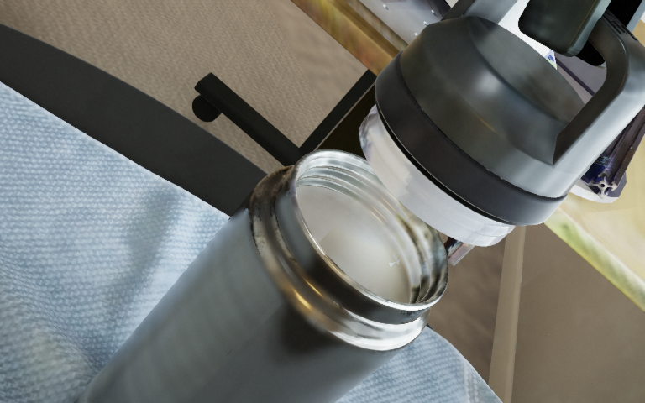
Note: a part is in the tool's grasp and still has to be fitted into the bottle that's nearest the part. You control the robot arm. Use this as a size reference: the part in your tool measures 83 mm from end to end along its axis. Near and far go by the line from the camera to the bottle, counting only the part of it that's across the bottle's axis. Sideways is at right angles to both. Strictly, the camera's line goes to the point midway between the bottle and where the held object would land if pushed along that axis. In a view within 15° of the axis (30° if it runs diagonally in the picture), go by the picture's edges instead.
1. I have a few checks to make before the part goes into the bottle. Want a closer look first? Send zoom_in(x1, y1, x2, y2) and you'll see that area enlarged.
zoom_in(190, 0, 570, 380)
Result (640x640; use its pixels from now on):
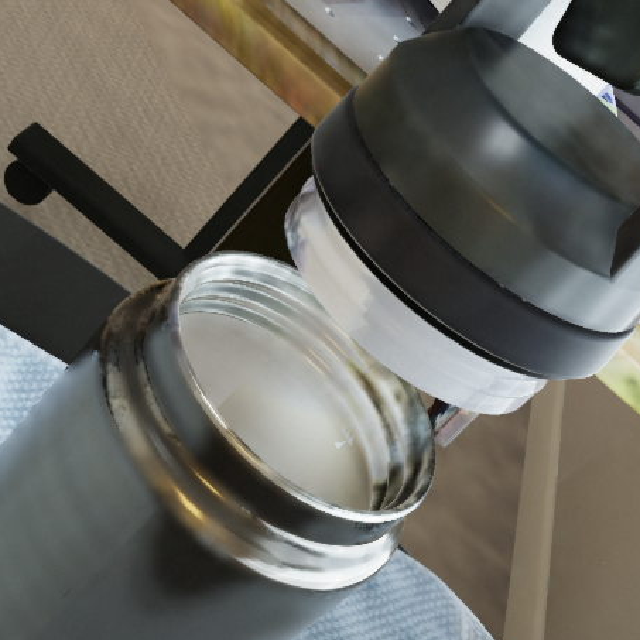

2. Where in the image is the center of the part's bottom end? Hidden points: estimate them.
[410, 297]

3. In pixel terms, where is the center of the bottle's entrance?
[311, 376]

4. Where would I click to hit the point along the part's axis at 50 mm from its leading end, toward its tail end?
[562, 128]

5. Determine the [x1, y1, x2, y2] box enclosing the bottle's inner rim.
[180, 254, 431, 510]

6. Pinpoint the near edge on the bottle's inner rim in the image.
[242, 440]

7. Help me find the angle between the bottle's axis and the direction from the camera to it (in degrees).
57.5°

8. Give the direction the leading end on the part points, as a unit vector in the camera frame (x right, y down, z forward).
[-0.54, 0.67, 0.52]

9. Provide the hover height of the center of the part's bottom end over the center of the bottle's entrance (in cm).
2.43 cm

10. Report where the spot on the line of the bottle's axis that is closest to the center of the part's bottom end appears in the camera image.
[380, 309]

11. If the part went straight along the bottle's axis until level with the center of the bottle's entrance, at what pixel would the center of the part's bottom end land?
[342, 362]

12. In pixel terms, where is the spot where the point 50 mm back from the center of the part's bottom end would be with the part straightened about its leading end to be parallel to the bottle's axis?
[573, 142]

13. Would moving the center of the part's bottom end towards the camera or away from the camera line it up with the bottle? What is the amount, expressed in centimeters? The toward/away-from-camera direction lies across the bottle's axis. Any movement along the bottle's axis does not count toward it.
Towards, 1.40 cm

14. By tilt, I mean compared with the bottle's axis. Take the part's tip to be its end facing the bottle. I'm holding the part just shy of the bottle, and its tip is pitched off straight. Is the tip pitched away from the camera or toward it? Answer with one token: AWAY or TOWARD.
TOWARD

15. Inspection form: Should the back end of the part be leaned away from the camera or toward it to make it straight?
The back end should be leaned 2.4° toward the camera.

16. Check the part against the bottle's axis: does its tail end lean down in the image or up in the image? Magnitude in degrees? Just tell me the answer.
Up, 4.1°

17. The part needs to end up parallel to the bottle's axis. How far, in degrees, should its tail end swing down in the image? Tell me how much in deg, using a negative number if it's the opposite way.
4.1

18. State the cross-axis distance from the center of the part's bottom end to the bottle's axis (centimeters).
1.43 cm
